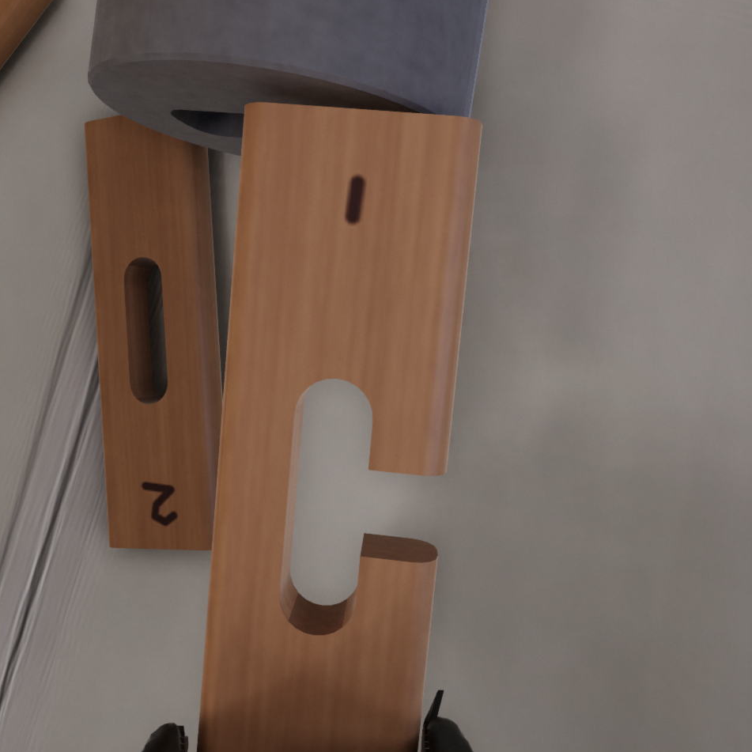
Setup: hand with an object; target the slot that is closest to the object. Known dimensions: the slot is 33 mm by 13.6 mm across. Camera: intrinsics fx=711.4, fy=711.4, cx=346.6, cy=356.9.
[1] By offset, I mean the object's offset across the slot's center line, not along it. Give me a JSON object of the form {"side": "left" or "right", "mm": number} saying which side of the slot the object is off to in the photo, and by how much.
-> {"side": "right", "mm": 10.3}
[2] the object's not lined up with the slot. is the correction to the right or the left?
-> to the left
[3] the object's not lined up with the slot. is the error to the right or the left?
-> to the right
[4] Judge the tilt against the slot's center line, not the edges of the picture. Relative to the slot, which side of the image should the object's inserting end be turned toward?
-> Right
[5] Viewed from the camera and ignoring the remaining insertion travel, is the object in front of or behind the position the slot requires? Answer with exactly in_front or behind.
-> in_front
